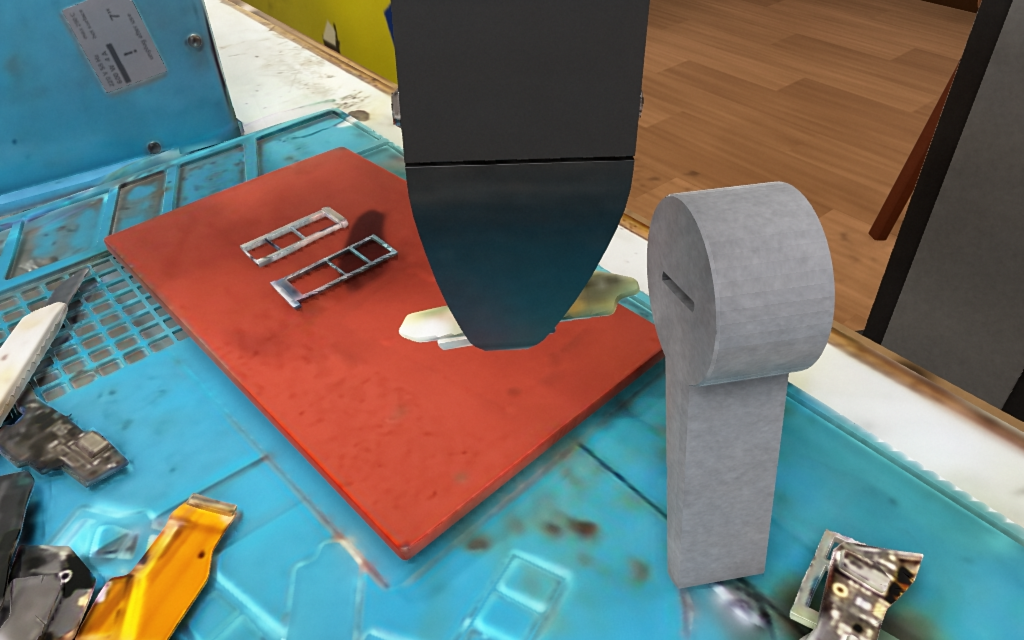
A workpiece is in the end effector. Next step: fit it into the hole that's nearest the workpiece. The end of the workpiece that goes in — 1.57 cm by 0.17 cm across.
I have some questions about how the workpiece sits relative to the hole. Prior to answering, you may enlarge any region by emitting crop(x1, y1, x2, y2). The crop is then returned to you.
crop(370, 0, 860, 490)
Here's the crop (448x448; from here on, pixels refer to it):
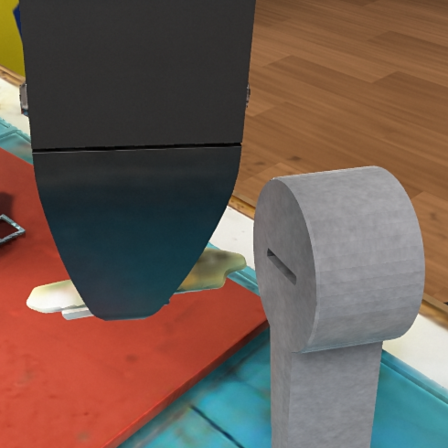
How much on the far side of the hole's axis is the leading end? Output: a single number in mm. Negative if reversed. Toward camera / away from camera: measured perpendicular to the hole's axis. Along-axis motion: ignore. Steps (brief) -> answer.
Leading end at (245, 259), hole at (281, 266)
Gap along the axis ≈ 6.0 mm
Pushed straight in, it lands at (273, 255)
Its miss has a component of 6.1 px farther from the camera
Scale that way ≈ 1.65 px/mm
Offset = 6.1 / 1.65 = 3.7 mm
So: 3.7
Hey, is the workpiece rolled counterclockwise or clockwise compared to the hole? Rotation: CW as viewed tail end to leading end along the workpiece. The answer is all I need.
Clockwise
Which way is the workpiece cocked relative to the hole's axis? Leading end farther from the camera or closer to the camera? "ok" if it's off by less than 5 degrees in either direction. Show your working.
If it were straight, the workpiece would be seen about 73° from end-on
It's seen about 76° from end-on
Its tail end leans 76 - 73 = 3° farther from the camera, so its leading end points closer to the camera
So: ok
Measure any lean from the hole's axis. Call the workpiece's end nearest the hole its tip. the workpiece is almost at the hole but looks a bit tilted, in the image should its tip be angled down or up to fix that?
its tip should be angled down.
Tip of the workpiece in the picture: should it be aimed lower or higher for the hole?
lower
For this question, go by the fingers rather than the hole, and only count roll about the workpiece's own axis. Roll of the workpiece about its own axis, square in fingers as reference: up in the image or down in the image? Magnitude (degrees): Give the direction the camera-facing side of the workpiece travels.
3 degrees up
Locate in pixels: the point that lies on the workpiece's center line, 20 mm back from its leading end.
(151, 280)
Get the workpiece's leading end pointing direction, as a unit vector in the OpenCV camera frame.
[0.97, -0.22, 0.08]
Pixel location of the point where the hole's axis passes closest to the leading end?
(252, 270)
